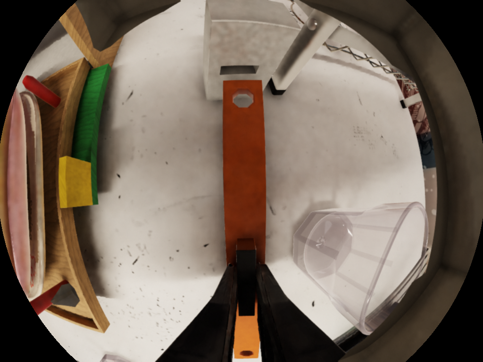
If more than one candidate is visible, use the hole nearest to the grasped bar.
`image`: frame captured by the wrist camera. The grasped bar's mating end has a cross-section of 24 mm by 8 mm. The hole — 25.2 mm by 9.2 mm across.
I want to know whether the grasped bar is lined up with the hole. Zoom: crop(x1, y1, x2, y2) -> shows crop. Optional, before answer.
crop(140, 30, 340, 230)
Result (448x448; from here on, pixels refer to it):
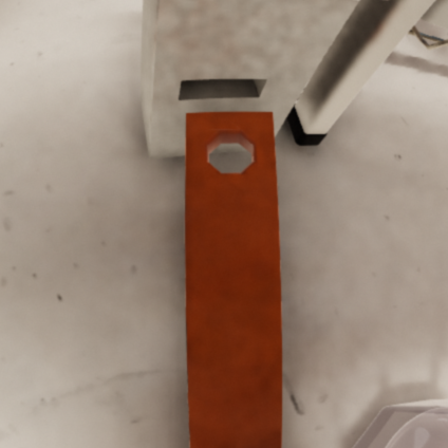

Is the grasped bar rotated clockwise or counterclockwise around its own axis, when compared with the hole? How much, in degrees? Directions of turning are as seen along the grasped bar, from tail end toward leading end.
counterclockwise, 12°

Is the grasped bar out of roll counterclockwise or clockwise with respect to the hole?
counterclockwise

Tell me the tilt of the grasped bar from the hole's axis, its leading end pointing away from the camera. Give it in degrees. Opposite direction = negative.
-3

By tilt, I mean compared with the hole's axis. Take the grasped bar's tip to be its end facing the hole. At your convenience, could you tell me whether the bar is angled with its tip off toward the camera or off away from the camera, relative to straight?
Toward

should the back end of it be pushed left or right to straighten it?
right

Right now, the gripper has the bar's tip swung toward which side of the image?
Right

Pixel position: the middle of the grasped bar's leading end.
(229, 118)

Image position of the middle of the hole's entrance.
(222, 88)

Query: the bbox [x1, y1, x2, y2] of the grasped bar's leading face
[185, 111, 273, 125]

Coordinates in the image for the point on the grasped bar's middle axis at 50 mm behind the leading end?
(233, 289)

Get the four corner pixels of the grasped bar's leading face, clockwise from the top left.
(185, 112), (273, 111), (270, 124), (188, 125)

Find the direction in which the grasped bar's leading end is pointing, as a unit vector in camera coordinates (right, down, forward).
[-0.02, -1.00, -0.04]

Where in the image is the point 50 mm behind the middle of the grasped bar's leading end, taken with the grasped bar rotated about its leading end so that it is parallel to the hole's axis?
(268, 284)

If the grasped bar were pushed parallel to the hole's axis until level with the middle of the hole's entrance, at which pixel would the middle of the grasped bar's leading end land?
(222, 92)
